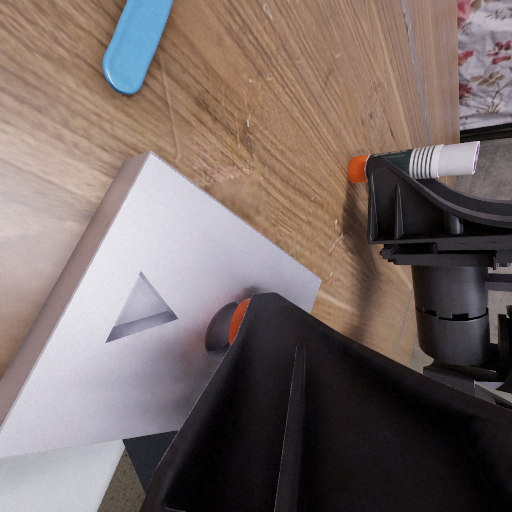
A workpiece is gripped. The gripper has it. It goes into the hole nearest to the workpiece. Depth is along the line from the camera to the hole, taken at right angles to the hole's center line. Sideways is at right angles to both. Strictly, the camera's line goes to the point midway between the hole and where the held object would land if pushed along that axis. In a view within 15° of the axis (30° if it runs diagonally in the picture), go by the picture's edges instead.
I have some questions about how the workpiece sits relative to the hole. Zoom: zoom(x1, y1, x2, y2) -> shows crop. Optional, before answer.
zoom(140, 230, 300, 390)
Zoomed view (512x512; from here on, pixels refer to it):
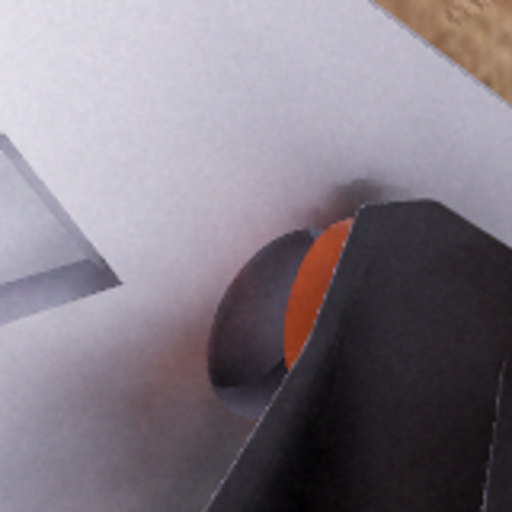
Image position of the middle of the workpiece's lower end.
(337, 306)
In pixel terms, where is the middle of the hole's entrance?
(290, 322)
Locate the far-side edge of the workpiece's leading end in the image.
(373, 331)
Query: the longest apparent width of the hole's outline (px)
204 px
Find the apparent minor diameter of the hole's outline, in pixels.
133 px
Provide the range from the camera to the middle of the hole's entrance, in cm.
12.7 cm
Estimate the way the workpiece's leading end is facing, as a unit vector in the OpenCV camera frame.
[-0.85, -0.07, 0.52]
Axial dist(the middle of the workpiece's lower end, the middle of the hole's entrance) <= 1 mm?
No
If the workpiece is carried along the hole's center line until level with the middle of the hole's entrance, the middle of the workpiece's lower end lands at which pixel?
(305, 289)
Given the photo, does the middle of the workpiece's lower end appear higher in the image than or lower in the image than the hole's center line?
Higher
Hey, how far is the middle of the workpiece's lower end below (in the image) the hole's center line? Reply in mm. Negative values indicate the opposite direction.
-5.7
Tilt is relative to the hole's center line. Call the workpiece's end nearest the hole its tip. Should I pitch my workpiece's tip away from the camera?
Yes.
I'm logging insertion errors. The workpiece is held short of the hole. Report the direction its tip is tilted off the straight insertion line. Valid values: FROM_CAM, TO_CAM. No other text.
TO_CAM
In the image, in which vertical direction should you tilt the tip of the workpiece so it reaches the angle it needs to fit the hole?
Up
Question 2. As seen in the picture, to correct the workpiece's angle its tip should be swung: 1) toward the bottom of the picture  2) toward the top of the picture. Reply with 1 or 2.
2
